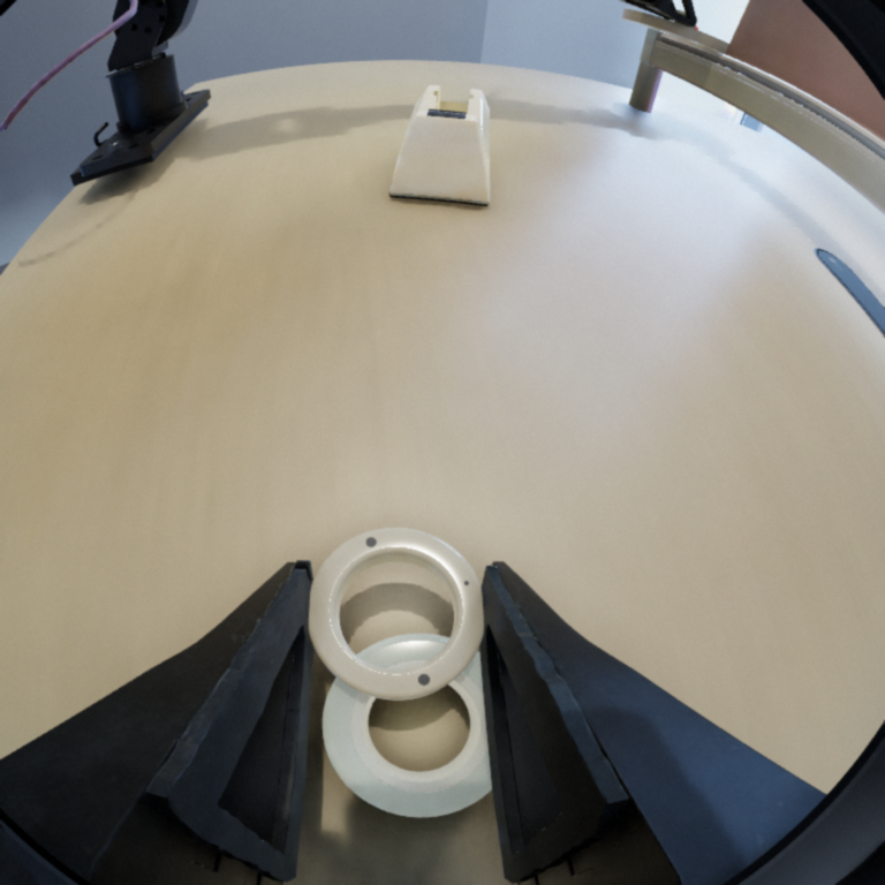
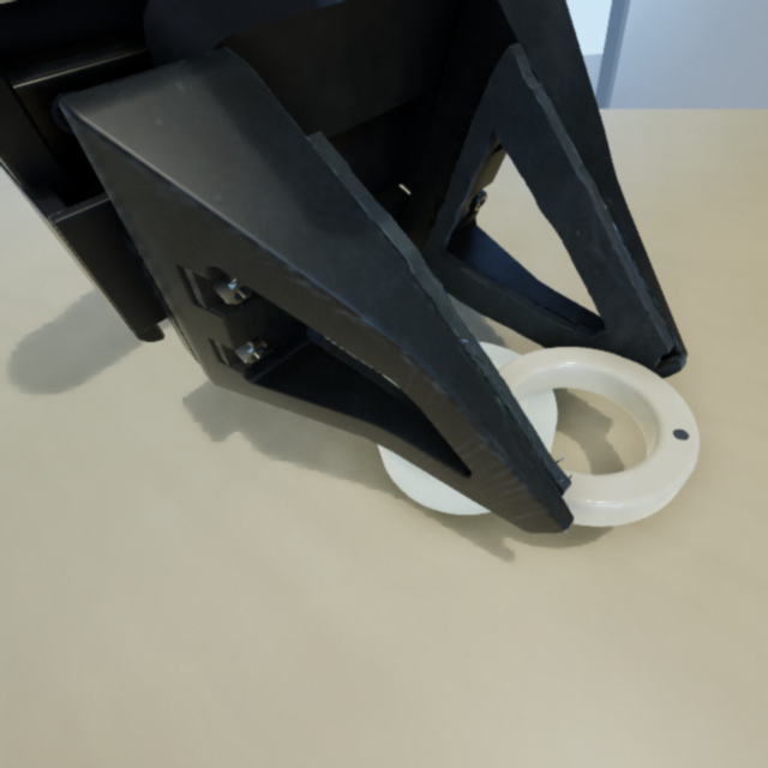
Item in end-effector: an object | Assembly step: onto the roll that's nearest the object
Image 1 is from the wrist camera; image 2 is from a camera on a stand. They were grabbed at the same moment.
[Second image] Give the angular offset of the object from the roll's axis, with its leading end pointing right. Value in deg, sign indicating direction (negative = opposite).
-0.6
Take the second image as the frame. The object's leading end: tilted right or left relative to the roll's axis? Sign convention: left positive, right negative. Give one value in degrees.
0.6
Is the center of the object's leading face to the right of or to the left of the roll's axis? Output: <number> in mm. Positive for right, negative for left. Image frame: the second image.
25
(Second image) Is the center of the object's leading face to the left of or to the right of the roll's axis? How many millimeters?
25 mm right
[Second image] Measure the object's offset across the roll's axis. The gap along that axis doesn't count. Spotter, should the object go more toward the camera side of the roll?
No
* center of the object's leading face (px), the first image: (396, 616)
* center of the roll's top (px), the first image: (421, 726)
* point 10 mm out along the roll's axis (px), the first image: (423, 728)
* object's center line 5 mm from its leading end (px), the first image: (396, 612)
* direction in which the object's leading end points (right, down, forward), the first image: [-0.07, 0.56, 0.82]
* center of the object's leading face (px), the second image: (573, 437)
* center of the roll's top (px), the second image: (459, 398)
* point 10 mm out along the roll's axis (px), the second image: (457, 369)
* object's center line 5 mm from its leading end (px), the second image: (577, 422)
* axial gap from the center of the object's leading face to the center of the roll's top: 1 mm
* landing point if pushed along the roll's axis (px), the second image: (572, 439)
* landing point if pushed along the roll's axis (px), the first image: (396, 617)
